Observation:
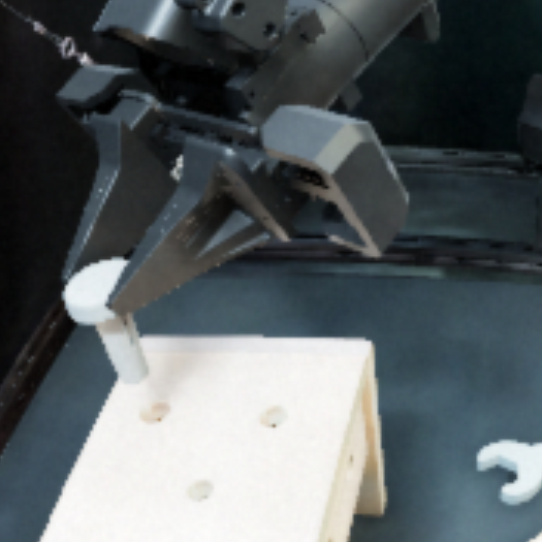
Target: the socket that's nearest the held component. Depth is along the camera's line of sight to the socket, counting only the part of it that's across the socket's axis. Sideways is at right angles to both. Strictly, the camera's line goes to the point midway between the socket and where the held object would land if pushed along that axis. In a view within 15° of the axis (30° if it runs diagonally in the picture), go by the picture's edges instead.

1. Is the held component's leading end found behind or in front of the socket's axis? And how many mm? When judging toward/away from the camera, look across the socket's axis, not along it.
Can't tell exactly from this view: probably between 3.0 mm in front and 8.0 mm behind. I'd look again from closer, or from another side.
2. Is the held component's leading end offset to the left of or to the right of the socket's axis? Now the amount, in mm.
3.0 mm left
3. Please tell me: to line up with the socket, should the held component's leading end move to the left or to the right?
Right
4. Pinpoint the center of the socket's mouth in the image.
(155, 411)
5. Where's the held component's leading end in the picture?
(135, 375)
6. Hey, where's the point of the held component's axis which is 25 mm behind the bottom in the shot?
(119, 334)
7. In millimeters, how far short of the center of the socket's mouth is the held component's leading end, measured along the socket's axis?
25.7 mm
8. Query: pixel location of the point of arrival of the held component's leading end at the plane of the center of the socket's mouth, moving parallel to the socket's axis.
(149, 414)
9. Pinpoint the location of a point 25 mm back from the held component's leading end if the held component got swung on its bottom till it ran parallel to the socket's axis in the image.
(120, 333)
